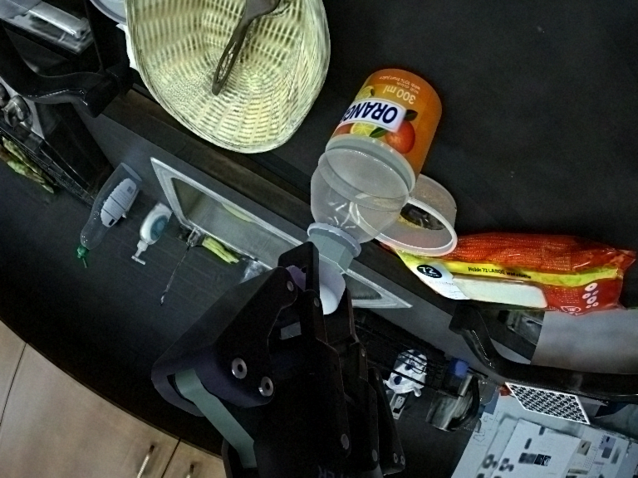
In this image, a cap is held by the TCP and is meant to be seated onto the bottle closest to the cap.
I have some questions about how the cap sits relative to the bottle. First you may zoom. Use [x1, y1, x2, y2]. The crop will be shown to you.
[270, 230, 380, 340]
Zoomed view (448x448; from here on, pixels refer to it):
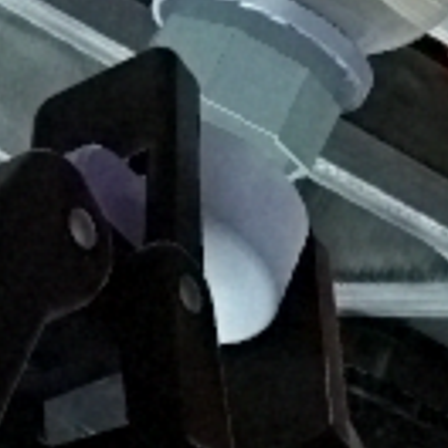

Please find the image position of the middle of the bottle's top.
x=214, y=134

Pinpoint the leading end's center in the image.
x=188, y=194

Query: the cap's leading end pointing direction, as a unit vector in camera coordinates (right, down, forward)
[0.35, -0.68, 0.65]

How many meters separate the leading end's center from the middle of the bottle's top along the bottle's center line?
0.0091 m

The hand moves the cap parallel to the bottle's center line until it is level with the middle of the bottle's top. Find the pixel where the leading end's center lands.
x=217, y=135

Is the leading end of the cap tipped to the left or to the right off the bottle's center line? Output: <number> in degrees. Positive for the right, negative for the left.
-1

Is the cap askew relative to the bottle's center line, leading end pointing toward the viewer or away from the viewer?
away

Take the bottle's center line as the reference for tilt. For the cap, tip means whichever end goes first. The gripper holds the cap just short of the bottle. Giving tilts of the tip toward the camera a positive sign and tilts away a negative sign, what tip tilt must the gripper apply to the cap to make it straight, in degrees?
+23°
